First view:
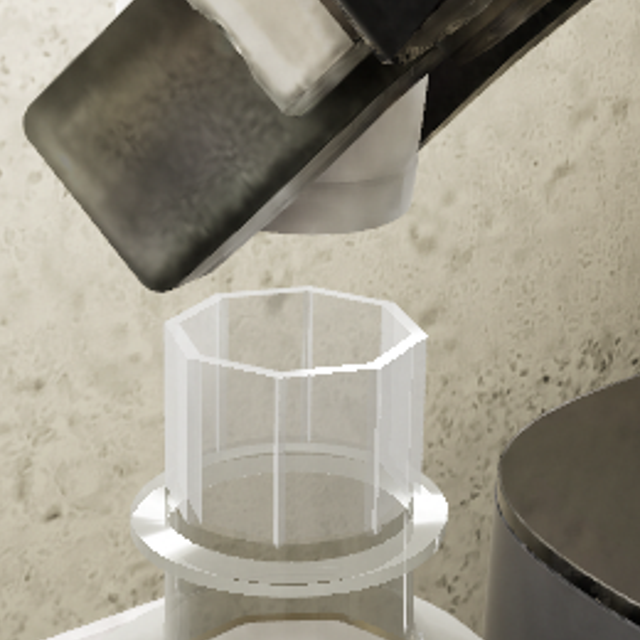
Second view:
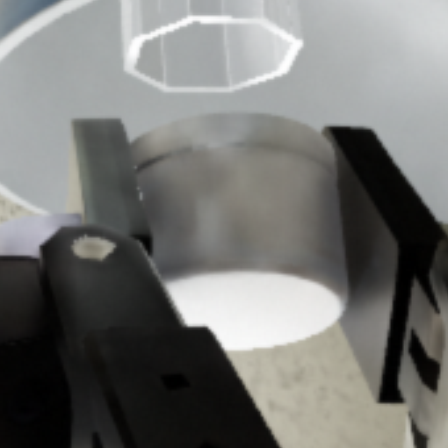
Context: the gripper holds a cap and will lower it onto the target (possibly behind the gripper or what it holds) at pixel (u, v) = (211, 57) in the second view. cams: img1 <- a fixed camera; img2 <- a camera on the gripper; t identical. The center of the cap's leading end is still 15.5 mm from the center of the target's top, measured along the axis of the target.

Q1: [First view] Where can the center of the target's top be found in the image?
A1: (295, 328)
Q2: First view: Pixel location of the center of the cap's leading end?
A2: (255, 177)
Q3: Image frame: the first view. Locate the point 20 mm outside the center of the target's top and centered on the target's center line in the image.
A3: (297, 136)
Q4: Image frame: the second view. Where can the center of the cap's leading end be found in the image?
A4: (222, 167)
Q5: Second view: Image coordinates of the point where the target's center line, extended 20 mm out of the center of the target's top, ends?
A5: (221, 187)
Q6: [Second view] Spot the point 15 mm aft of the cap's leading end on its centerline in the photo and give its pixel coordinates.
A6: (231, 265)
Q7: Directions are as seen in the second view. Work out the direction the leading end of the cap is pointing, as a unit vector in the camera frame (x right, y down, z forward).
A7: [0.00, -0.80, 0.60]
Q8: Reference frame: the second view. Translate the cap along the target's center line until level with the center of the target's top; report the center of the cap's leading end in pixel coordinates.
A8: (214, 68)
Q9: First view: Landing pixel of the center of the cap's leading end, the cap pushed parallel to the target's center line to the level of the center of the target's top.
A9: (255, 325)
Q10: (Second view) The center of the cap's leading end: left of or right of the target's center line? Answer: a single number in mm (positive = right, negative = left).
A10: 0
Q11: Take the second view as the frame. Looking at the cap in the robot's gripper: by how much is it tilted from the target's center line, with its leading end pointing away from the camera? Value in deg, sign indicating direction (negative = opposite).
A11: +8
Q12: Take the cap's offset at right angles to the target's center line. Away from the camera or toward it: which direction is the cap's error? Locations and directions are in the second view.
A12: Away from the camera.
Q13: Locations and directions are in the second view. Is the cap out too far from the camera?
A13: Yes
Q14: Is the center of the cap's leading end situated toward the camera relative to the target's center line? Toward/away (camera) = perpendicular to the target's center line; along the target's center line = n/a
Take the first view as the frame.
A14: no
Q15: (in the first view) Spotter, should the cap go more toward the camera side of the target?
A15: Yes
